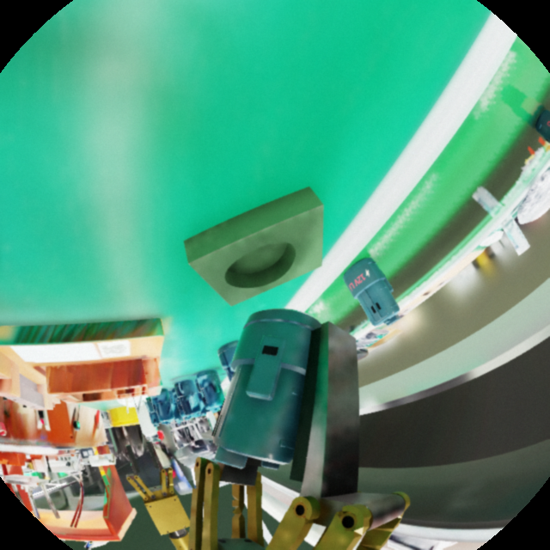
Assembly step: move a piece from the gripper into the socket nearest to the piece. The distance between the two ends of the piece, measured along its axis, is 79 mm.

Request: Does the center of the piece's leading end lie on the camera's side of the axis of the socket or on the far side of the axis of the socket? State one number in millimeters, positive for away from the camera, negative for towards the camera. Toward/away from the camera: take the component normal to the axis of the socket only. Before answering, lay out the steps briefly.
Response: Leading end at [287, 327], socket at [262, 268]
Gap along the axis ≈ 40.6 mm
Pushed straight in, it lands at [262, 270]
Its miss has a component of 2.1 px away from the camera
Scale that way ≈ 0.78 px/mm
Offset = 2.1 / 0.78 = 2.7 mm
So: 2.7

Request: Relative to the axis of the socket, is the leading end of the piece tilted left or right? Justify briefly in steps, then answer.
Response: Leading end at [287, 327]
50 mm back along its center line: [265, 412]
If it were straight, that would be at [323, 408]
The difference has a component of 51.5 px left
At about 2.0 px/mm, that's 51.5 / 2.0 = 25.8 mm
Its tail end leans asin(25.8 / 50) = 31° that way, so its leading end points right
So: right

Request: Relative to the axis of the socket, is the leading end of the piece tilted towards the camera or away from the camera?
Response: away
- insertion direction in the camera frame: [-0.38, -0.81, 0.46]
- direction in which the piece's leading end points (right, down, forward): [0.23, -0.68, 0.69]
